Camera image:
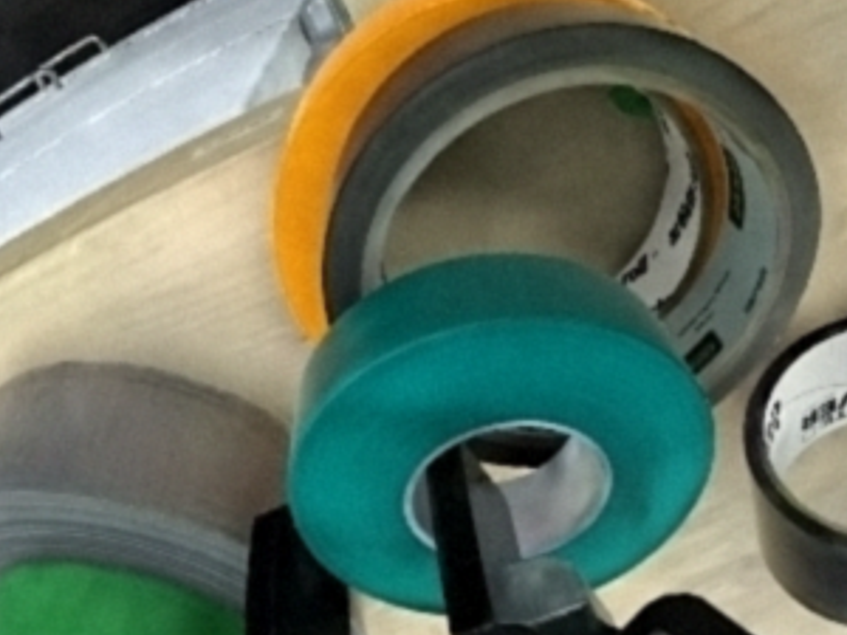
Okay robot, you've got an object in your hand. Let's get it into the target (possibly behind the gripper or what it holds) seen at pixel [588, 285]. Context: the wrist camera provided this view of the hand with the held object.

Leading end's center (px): (492, 422)
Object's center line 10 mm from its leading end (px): (500, 459)
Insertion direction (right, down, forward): [-0.22, -0.46, 0.86]
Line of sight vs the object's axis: 42°
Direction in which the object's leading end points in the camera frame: [-0.21, -0.43, 0.88]
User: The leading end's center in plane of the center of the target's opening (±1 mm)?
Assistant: No
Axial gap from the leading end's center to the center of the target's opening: 7.0 mm
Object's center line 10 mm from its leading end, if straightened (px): (501, 460)
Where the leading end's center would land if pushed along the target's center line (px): (486, 398)
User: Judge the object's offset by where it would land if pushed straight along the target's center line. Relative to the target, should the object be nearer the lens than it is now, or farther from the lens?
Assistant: Nearer
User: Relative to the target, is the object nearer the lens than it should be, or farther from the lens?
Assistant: Farther
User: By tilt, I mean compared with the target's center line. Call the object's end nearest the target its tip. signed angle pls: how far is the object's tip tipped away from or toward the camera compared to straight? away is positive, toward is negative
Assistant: +2°
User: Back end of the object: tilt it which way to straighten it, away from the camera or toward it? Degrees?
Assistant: Away from the camera, 2°
